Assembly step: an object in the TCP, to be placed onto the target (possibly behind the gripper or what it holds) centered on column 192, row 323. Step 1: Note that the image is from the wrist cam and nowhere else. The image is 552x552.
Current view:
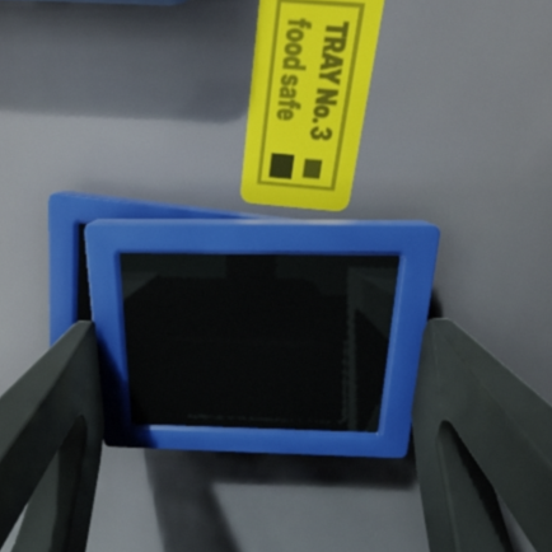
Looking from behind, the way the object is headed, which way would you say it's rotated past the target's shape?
Counterclockwise.
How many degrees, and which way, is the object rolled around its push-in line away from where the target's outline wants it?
7° counterclockwise.
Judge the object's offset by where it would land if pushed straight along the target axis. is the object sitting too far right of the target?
yes
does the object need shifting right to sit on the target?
no
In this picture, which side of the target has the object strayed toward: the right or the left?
It has strayed toward the right.
